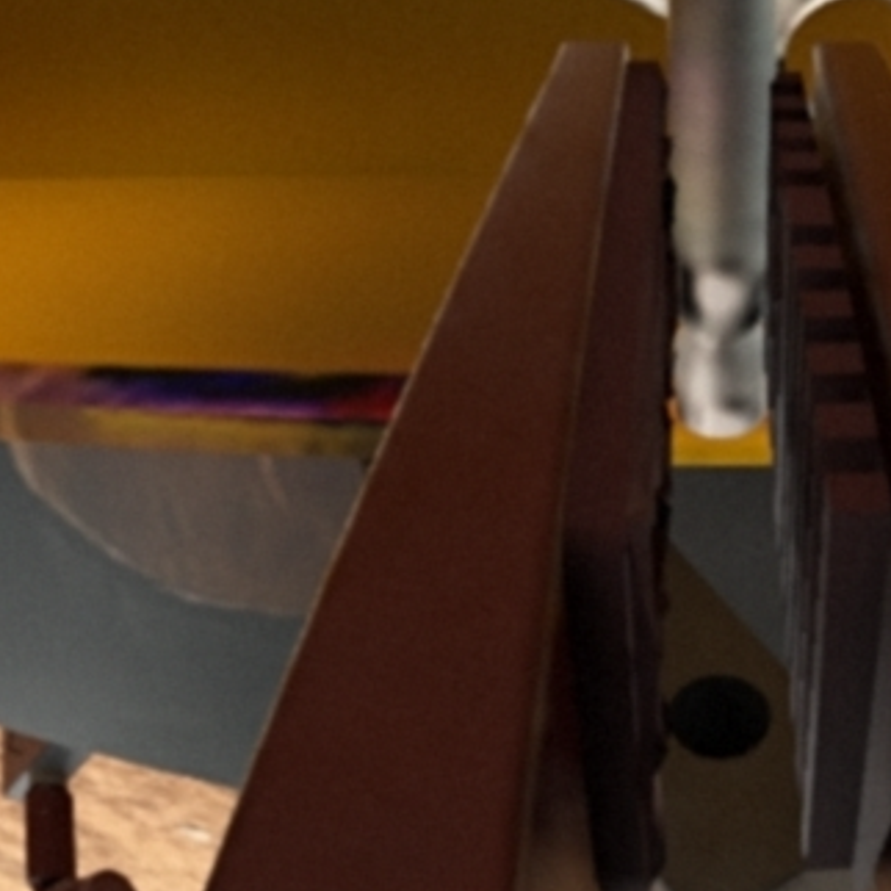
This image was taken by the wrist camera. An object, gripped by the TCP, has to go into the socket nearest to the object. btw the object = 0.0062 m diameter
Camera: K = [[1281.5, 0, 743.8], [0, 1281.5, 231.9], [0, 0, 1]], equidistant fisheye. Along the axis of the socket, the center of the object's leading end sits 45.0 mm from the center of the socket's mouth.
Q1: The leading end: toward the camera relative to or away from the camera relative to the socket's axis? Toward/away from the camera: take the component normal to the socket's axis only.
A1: Toward
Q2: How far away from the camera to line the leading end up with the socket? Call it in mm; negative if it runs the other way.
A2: 4.9
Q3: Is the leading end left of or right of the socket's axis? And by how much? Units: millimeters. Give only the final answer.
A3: Right, 0.1 mm
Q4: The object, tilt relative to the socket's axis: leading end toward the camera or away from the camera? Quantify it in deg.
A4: Toward, 3°
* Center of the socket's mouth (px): (719, 715)
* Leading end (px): (721, 411)
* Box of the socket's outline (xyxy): [668, 675, 771, 758]
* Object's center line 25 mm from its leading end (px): (722, 79)
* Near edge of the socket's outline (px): (719, 759)
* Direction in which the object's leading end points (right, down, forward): [-0.01, 0.85, 0.52]
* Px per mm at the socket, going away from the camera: 8.4
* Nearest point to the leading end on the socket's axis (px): (720, 365)
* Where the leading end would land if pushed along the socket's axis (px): (720, 758)
